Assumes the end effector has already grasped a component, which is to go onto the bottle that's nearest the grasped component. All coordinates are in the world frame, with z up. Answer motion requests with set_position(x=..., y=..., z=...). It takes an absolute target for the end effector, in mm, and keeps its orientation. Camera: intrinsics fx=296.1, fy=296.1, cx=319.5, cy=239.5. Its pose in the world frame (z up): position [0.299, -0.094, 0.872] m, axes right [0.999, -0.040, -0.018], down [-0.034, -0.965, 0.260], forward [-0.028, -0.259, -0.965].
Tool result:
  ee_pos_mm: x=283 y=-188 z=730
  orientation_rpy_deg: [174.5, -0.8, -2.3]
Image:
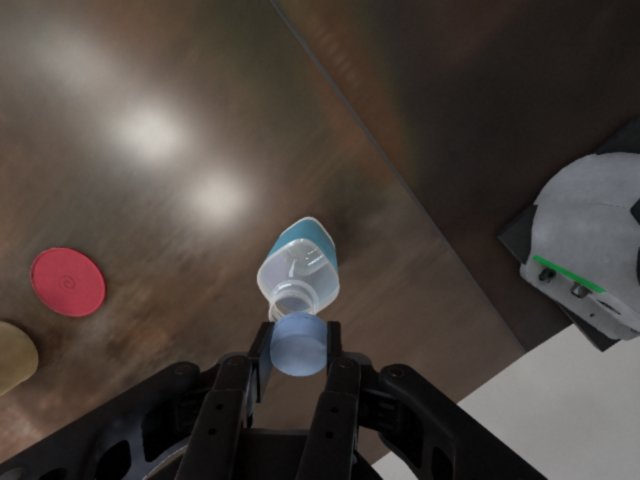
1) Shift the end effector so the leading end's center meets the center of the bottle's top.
set_position(x=276, y=-185, z=716)
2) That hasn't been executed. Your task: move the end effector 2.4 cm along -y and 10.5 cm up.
set_position(x=283, y=-212, z=835)
